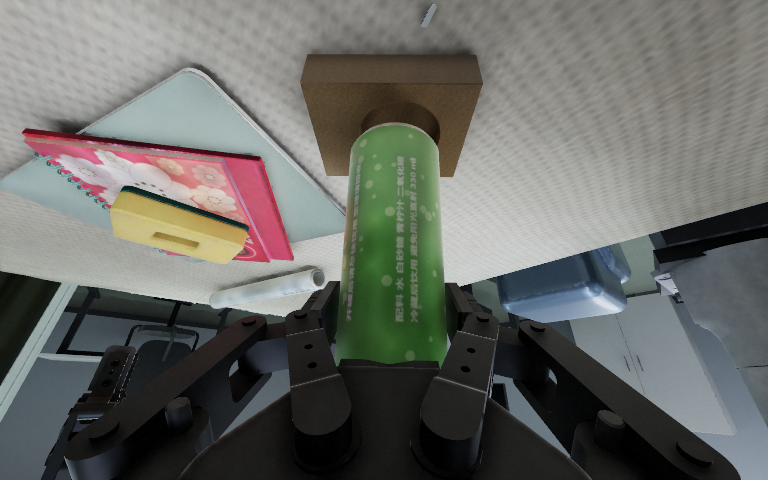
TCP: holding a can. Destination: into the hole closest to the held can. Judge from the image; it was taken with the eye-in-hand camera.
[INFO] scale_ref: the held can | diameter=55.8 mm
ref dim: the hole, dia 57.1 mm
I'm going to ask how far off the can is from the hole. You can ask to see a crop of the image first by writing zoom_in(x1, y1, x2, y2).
zoom_in(170, 0, 620, 450)
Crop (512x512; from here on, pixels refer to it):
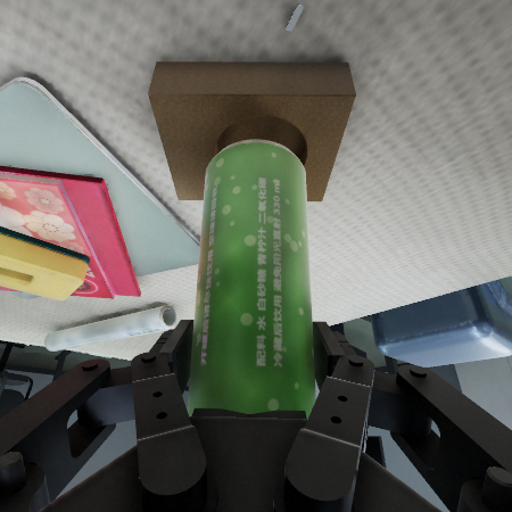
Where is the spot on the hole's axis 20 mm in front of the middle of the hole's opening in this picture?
(260, 181)
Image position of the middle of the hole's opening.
(260, 157)
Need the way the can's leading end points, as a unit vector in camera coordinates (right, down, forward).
[0.03, -0.95, 0.33]
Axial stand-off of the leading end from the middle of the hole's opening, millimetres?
18.4 mm
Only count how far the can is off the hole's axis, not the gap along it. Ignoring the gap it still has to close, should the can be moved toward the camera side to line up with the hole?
No
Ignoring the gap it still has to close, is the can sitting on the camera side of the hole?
Yes
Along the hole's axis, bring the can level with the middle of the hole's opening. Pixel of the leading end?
(255, 146)
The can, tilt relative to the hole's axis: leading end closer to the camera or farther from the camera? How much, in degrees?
Closer, 9°
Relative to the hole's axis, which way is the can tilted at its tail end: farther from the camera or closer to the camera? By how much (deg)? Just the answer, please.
Farther, 9°
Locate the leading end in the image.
(255, 169)
